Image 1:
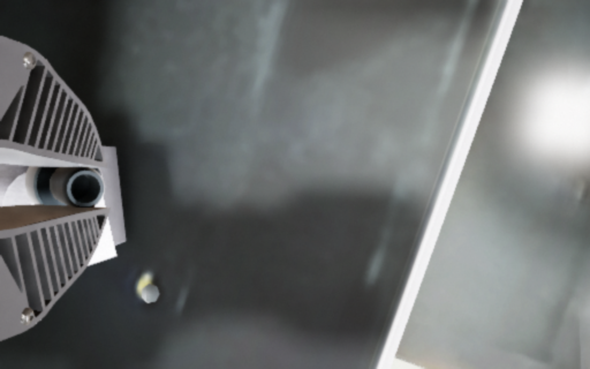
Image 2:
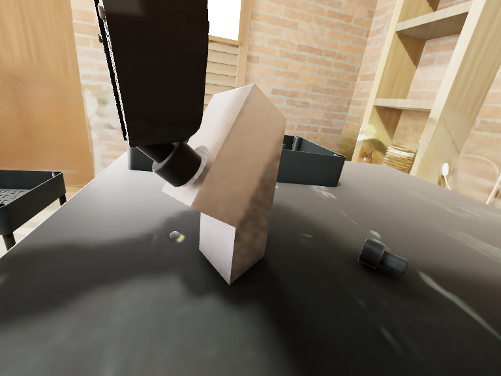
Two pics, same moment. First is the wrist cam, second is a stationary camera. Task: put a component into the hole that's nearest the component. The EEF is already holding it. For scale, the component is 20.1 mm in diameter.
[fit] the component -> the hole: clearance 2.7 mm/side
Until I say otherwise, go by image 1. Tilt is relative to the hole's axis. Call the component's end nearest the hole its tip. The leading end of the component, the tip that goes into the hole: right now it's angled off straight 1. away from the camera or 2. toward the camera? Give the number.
1
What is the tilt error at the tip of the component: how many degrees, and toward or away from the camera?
8° away from the camera
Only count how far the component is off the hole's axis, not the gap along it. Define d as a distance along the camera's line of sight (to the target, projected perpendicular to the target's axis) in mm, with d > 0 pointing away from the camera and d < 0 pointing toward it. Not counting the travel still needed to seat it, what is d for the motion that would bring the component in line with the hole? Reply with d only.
-2.5
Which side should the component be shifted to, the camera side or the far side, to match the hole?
The camera side, 2.5 mm.
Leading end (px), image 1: (58, 181)
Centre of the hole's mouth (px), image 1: (44, 208)
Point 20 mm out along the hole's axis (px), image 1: (69, 210)
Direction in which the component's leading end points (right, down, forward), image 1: [-0.54, -0.07, 0.84]
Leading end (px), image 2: (188, 171)
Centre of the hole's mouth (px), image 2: (192, 165)
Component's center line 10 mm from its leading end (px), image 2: (172, 159)
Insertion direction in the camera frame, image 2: [0.64, 0.42, 0.64]
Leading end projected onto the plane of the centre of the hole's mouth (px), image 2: (194, 175)
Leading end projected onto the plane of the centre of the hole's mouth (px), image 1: (53, 181)
